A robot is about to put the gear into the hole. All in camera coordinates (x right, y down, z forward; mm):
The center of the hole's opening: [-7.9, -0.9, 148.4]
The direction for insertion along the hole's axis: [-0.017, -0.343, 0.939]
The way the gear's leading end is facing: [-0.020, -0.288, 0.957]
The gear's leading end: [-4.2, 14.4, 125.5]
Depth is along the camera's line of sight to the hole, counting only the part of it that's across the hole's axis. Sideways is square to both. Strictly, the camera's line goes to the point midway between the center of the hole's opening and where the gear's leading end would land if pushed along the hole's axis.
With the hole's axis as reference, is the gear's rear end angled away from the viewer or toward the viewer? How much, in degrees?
Toward, 3.3 degrees
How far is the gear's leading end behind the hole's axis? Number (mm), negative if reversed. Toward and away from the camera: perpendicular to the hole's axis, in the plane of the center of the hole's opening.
6
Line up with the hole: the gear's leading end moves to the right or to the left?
Left
